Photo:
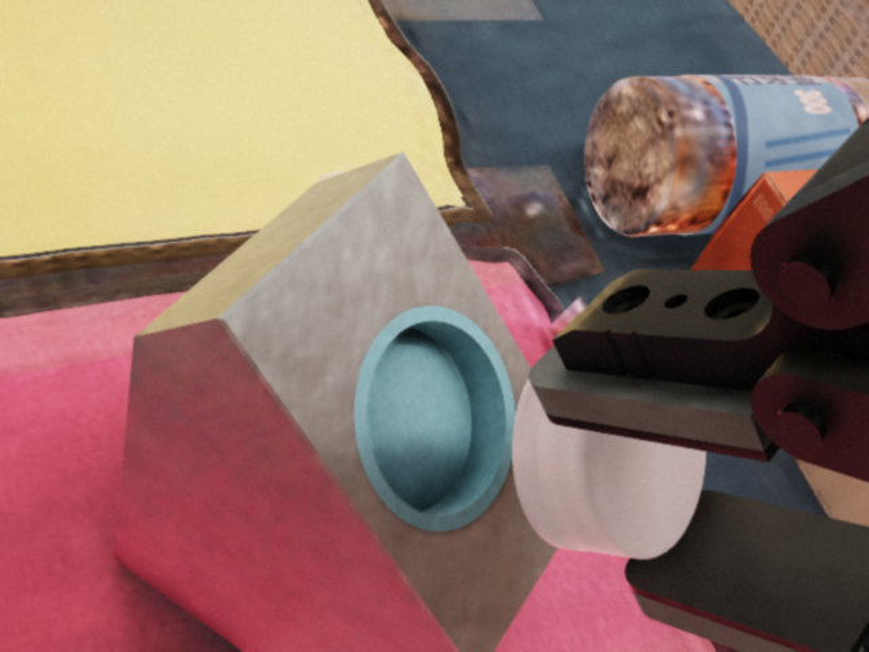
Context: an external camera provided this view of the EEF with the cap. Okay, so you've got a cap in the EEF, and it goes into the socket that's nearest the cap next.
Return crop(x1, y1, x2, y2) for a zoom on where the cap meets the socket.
crop(260, 140, 740, 620)
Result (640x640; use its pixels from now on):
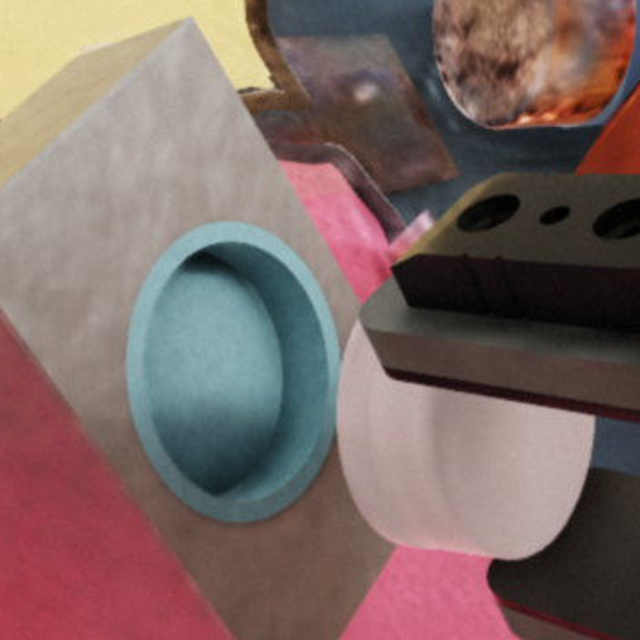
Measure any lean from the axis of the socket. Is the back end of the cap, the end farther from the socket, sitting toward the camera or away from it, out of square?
Away from it
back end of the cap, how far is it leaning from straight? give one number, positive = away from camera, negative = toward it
+4°
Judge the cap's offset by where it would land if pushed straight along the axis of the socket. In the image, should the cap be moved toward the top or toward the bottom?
Top
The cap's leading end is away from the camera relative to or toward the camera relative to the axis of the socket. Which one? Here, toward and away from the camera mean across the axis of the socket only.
away
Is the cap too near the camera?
No
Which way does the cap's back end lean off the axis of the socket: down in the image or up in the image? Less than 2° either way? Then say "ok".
down
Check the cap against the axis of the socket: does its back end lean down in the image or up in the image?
down
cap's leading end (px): (419, 406)
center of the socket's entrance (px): (241, 369)
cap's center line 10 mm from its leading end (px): (493, 411)
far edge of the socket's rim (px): (328, 366)
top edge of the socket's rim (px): (234, 241)
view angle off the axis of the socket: 44°
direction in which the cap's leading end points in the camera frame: [-0.74, 0.02, 0.67]
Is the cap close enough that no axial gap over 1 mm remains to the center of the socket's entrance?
no
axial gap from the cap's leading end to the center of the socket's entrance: 27 mm
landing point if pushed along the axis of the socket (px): (261, 412)
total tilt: 7°
